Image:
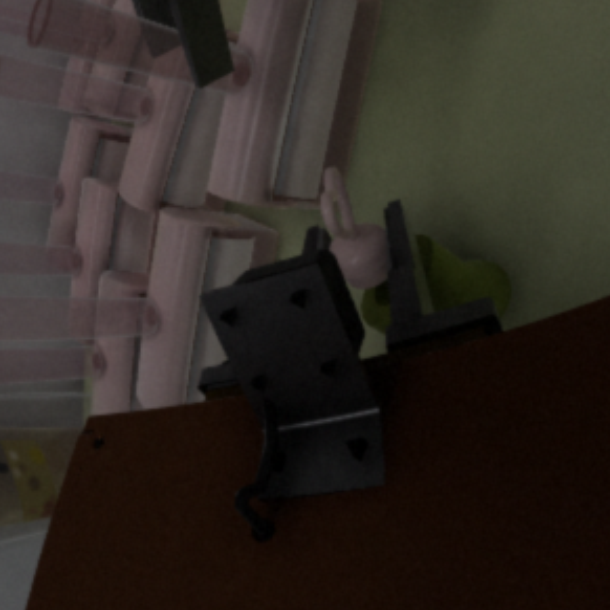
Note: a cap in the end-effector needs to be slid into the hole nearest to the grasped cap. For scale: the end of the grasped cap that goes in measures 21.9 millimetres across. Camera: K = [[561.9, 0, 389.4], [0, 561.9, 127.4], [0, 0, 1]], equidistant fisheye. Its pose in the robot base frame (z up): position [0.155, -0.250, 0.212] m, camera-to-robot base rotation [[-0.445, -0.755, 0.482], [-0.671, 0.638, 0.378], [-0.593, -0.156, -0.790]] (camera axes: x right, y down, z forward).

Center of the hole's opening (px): (395, 278)
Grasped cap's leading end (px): (370, 270)
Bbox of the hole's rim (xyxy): [374, 252, 417, 306]
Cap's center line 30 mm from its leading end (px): (337, 205)
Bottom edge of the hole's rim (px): (377, 304)
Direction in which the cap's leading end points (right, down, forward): [0.35, 0.83, 0.43]
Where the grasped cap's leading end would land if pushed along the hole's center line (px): (394, 285)
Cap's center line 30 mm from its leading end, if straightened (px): (303, 223)
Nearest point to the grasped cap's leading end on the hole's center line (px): (372, 263)

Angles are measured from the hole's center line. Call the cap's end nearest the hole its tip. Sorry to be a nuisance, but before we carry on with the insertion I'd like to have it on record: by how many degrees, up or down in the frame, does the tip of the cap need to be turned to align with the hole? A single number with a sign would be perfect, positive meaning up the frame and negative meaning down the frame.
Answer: +22°

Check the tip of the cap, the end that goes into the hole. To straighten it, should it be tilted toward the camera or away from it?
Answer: Toward the camera

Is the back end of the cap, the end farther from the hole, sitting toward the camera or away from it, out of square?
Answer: Toward the camera

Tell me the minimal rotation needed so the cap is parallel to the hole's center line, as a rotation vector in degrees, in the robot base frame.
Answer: [-21, -1, 18]

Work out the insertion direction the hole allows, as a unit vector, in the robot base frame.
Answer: [-0.64, 0.00, -0.77]
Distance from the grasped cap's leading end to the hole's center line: 3 mm
